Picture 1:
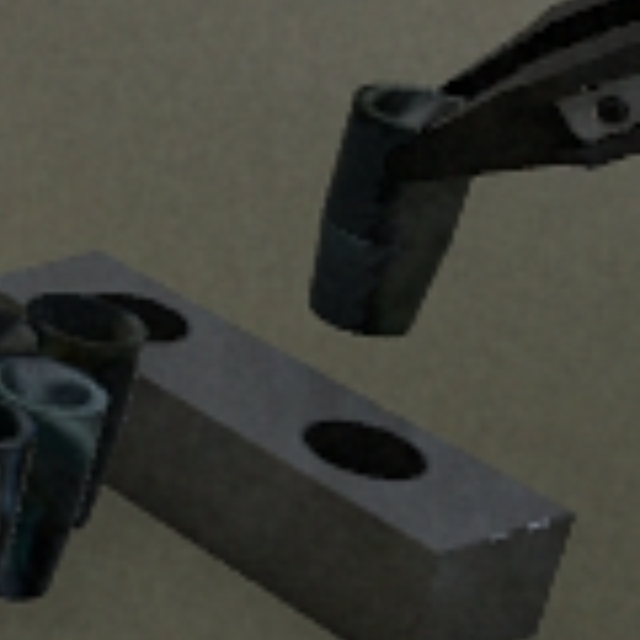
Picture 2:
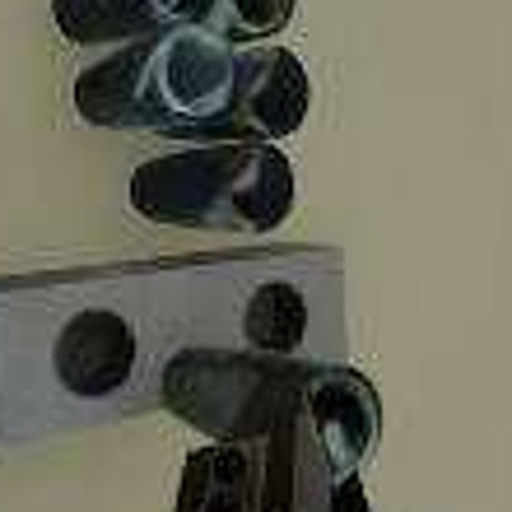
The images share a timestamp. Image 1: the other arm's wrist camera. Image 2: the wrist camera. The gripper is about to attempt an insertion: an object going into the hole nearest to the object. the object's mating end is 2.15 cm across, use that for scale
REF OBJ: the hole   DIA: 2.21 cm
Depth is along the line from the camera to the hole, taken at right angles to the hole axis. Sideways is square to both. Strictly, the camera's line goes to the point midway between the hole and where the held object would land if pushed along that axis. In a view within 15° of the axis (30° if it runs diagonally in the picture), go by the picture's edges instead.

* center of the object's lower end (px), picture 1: (359, 314)
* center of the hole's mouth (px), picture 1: (364, 449)
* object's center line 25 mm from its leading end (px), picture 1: (388, 217)
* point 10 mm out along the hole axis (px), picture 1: (375, 412)
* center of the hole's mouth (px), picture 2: (96, 353)
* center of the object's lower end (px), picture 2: (194, 383)
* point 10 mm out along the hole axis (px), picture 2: (114, 358)
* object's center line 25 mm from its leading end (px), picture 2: (255, 402)
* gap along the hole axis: 26.4 mm
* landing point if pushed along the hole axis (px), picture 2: (141, 367)
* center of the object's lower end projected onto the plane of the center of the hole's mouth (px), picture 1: (331, 413)
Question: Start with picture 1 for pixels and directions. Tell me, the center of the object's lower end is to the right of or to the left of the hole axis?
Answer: left
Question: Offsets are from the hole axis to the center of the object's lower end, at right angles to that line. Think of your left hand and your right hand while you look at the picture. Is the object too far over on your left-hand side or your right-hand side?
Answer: It's too far over on the left-hand side.
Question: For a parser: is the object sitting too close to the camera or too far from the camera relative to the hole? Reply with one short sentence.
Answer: It is too far from the camera.
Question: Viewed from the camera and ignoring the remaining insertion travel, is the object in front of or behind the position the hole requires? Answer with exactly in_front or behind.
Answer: behind
